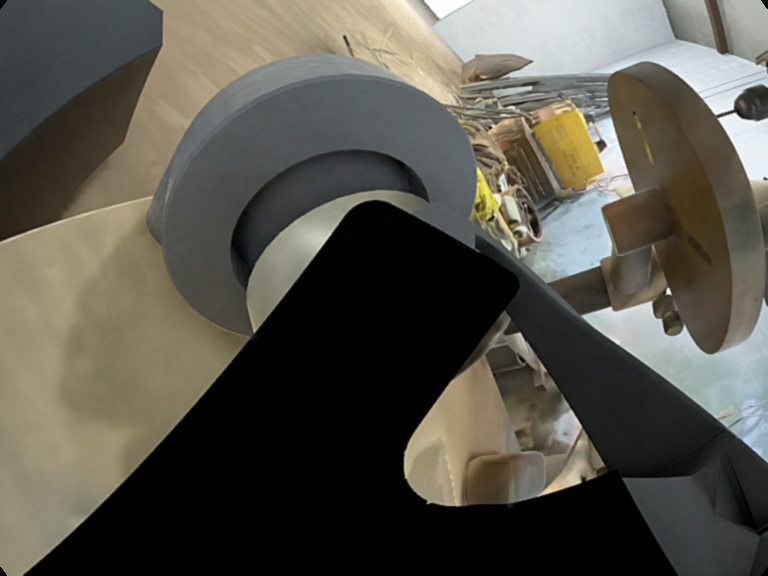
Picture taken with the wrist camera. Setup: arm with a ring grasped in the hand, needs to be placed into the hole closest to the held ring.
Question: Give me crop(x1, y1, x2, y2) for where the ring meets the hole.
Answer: crop(220, 30, 560, 370)
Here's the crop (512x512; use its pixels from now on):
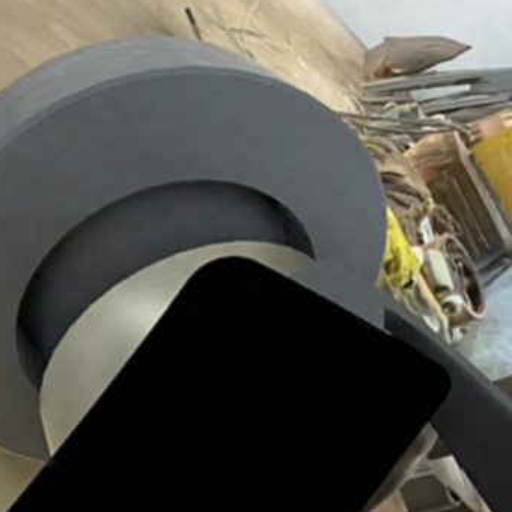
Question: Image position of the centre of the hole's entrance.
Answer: (175,324)
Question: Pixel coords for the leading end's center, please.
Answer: (201,378)
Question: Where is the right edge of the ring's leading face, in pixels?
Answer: (340,308)
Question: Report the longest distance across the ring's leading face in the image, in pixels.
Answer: 322 px
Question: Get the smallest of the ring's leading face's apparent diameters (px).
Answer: 199 px
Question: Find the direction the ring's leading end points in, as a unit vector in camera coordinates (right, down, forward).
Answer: [-0.43, -0.73, 0.53]
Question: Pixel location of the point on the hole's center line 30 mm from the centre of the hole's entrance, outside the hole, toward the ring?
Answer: (240,459)
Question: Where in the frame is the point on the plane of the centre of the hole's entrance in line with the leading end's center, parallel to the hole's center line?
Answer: (179,332)
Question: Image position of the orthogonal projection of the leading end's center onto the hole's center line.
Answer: (197,370)
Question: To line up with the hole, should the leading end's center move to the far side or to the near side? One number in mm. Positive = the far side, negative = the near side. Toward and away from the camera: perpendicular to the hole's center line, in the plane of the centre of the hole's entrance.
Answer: -2.5
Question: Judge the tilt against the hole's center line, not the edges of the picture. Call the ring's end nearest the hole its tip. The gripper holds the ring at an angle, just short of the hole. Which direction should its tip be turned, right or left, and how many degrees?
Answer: Right, 2 degrees
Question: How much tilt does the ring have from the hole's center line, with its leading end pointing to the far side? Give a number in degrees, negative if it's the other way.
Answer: -1
